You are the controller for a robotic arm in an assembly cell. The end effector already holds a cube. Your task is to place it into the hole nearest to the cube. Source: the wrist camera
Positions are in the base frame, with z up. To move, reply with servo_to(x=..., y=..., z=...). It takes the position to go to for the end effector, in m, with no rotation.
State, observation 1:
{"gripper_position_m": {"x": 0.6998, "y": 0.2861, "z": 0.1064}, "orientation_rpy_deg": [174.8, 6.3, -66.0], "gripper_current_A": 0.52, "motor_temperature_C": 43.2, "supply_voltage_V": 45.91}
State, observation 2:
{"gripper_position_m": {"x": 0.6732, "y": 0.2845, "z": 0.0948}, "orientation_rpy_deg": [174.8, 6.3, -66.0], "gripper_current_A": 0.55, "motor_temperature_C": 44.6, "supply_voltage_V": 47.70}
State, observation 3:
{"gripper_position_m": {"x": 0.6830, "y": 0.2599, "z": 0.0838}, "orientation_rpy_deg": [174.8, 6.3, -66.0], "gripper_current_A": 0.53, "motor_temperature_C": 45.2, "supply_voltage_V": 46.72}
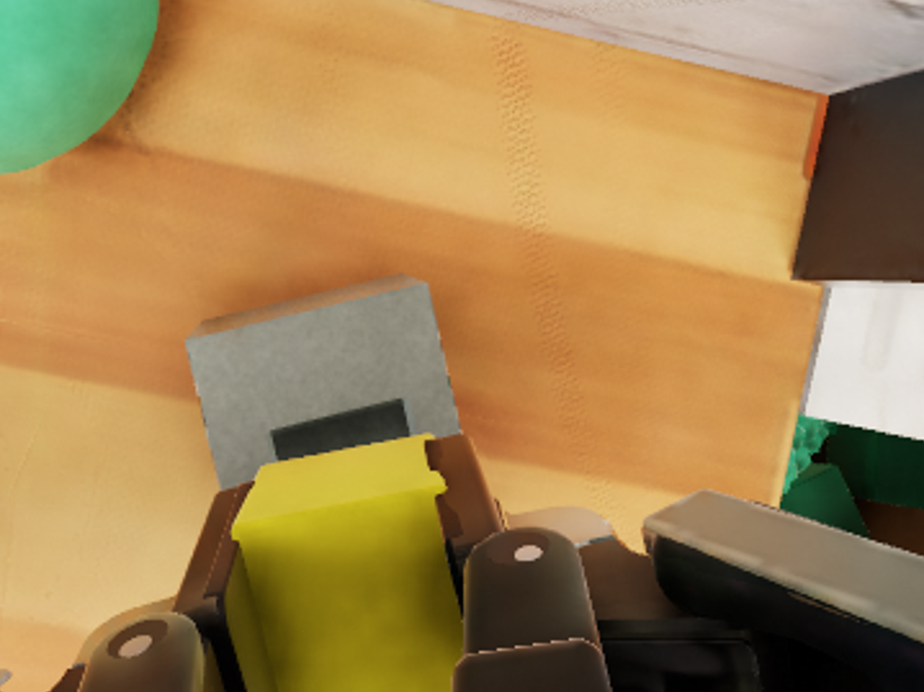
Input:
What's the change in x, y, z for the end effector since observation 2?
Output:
{"x": 0.0098, "y": -0.0246, "z": -0.0110}

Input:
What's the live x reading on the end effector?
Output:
0.6830
